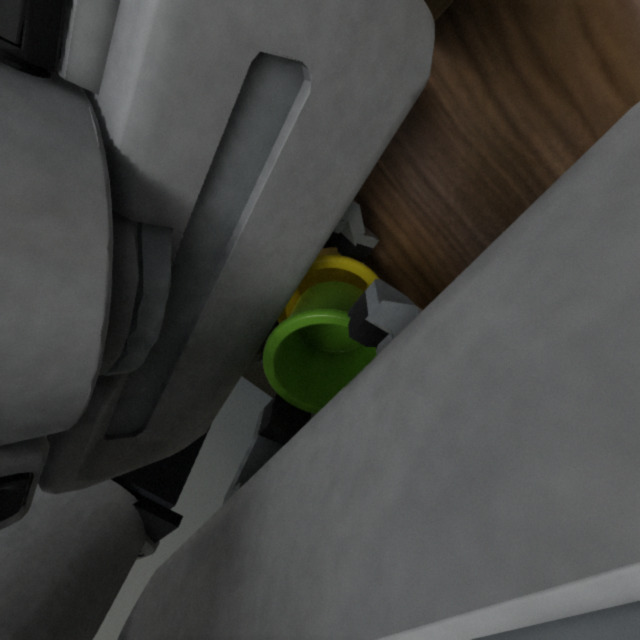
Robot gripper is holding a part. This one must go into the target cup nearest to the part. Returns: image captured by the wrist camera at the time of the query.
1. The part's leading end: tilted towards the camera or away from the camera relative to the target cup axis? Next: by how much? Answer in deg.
Towards, 2.4°
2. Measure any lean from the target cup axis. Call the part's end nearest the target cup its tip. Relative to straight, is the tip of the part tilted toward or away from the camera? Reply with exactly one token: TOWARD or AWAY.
TOWARD
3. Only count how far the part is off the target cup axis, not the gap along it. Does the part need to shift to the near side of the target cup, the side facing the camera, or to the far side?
near
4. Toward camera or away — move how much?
1.1 mm toward the camera.
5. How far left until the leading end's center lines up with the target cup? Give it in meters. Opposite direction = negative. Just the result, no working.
0.0019
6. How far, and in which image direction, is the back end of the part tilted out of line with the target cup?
3.4° to the left
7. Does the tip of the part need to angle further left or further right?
Further left
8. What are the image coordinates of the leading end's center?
(334, 319)
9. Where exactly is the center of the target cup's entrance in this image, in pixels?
(331, 311)
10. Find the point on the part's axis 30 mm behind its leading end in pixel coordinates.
(329, 358)
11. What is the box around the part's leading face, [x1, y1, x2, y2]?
[293, 281, 377, 352]
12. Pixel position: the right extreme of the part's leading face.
(377, 321)
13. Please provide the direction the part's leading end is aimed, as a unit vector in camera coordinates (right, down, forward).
[0.11, -0.52, 0.84]
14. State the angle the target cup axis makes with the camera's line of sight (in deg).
27.9°
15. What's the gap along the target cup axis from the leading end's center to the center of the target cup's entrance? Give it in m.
0.0051 m
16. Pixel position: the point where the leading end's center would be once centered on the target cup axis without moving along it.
(330, 316)
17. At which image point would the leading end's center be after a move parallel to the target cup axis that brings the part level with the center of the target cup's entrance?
(335, 313)
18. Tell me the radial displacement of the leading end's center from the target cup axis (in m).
0.0022 m
